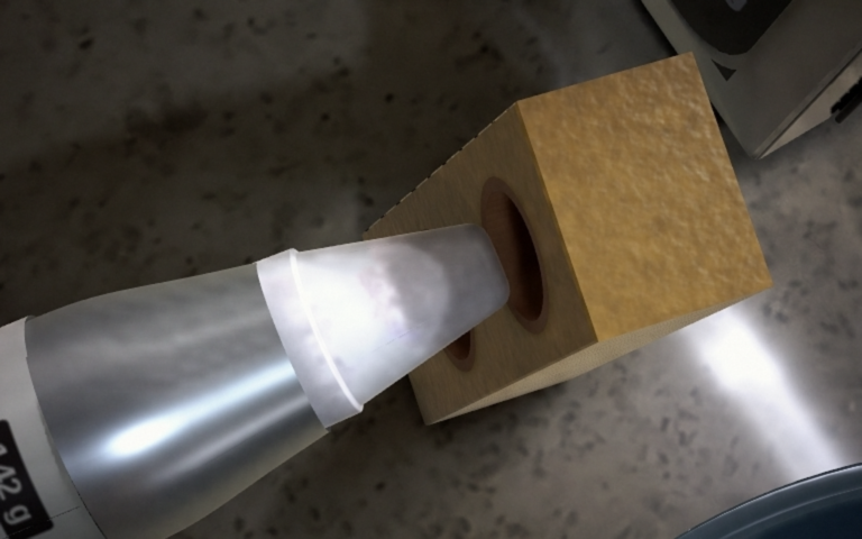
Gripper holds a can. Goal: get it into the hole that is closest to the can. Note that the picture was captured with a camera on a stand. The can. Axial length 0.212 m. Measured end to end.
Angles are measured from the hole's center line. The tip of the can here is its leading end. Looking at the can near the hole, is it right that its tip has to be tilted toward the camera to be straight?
No
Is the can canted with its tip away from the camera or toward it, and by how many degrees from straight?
Tip toward the camera, 19°
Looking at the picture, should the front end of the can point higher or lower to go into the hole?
lower
